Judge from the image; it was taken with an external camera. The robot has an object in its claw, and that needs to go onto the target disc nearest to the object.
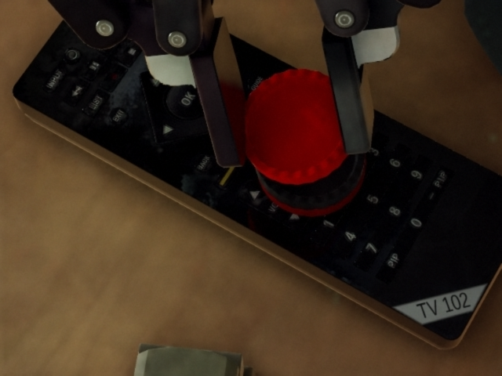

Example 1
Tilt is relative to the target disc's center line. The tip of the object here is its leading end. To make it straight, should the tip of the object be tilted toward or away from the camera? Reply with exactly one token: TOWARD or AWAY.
TOWARD
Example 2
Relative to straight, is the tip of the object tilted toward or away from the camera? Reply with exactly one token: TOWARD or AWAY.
AWAY
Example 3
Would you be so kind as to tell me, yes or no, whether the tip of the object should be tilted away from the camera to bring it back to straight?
No
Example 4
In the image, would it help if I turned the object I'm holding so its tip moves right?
No
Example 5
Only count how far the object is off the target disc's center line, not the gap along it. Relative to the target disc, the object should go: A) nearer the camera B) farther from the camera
B
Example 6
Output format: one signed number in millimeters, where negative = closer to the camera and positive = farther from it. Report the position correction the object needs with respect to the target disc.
1
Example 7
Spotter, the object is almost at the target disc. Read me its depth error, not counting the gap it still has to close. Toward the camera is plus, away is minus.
+1 mm
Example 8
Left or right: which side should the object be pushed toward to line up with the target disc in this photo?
right
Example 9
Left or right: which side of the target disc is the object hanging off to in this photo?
left
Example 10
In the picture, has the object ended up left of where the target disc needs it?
Yes
